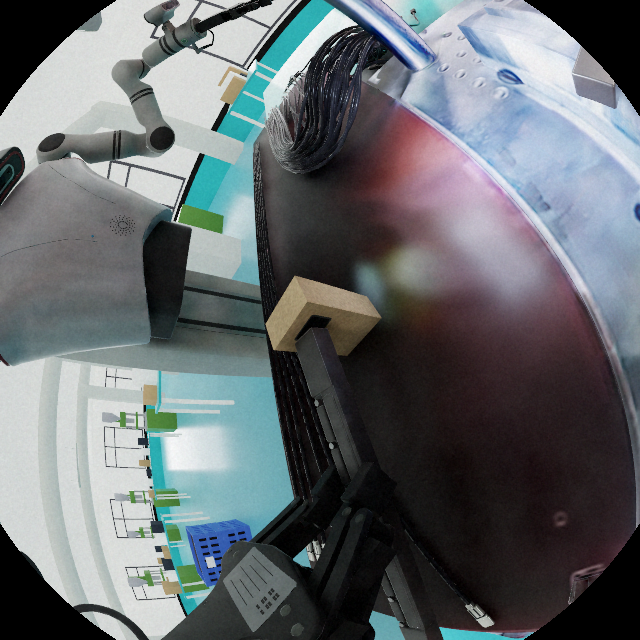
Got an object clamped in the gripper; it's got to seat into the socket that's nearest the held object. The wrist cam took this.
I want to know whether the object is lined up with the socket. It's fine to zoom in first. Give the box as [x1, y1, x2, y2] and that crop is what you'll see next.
[200, 290, 400, 490]
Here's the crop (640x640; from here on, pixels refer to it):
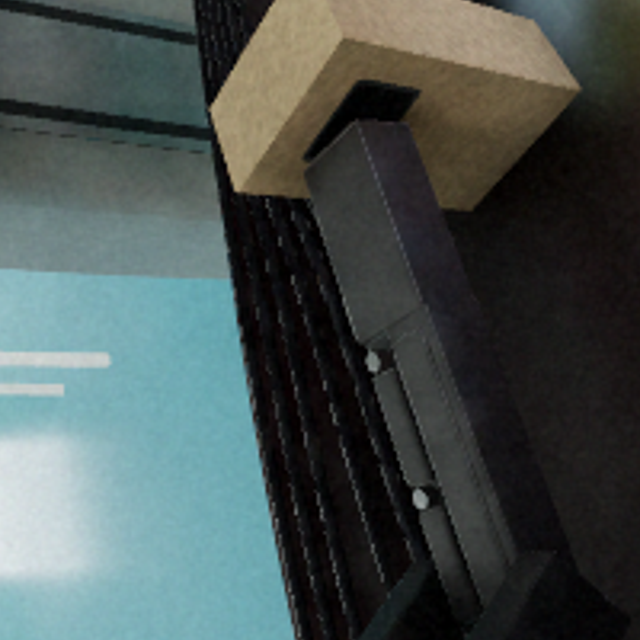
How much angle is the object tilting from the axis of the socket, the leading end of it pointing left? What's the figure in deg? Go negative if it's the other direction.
-5
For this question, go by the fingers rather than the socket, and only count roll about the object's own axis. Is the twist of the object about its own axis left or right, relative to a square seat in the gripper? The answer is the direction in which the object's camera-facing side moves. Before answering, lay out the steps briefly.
Across its leading end, its midline runs from (325, 144) to (380, 146)
Square in the fingers, that would run from (323, 146) to (382, 144)
So it's rolled about 6° right
Answer: right
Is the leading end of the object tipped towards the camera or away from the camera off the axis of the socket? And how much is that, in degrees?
towards, 11 deg
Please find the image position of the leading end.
(353, 145)
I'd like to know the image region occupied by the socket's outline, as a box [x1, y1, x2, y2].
[305, 83, 417, 163]
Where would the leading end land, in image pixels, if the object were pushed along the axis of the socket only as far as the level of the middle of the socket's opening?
(347, 131)
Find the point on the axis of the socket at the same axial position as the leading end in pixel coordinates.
(367, 139)
